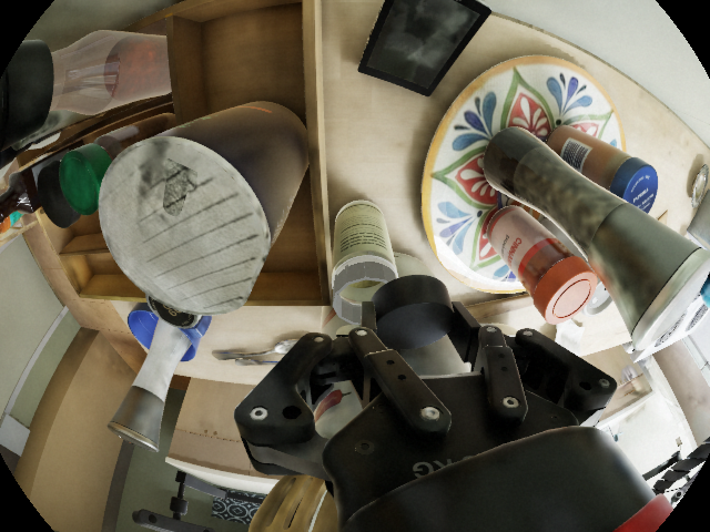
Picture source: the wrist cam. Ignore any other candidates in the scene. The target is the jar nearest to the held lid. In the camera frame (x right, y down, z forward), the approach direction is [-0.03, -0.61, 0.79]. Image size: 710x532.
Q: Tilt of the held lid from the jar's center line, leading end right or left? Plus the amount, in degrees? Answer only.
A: 1.3 degrees right

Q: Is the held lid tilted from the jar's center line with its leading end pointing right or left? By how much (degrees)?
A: 1.3 degrees right

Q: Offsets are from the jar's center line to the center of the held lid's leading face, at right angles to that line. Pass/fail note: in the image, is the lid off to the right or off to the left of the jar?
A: Off to the right

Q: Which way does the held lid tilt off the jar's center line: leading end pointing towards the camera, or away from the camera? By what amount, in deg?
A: 5.5 degrees towards

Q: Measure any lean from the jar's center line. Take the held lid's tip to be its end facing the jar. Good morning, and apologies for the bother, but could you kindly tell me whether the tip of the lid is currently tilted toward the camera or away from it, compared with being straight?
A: Toward
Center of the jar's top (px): (367, 304)
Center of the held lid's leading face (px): (409, 302)
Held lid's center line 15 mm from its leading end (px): (413, 322)
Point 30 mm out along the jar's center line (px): (370, 342)
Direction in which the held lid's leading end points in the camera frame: [-0.02, -0.68, 0.73]
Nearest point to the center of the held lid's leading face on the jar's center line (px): (367, 309)
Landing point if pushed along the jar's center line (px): (408, 297)
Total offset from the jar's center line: 26.1 mm
